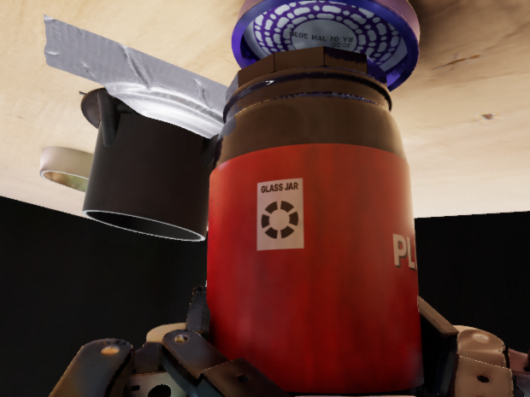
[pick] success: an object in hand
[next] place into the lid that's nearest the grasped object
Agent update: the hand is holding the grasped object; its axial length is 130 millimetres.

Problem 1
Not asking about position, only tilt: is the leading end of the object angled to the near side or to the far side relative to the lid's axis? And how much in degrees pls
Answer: 1 degree to the far side
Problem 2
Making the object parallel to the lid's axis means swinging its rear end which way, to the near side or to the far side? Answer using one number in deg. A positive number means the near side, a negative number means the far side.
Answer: -1
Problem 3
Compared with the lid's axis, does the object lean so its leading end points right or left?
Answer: left
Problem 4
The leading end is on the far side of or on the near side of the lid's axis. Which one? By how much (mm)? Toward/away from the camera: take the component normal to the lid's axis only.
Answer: 8.0 mm to the far side
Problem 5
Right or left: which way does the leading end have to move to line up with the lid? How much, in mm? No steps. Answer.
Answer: 3.8 mm right
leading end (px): [303, 92]
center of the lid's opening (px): [320, 58]
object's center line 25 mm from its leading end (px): [305, 154]
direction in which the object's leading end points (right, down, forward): [0.01, -0.99, 0.16]
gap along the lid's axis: 9.5 mm
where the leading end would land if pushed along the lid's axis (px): [308, 69]
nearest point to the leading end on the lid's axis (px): [315, 83]
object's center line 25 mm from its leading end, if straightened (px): [293, 154]
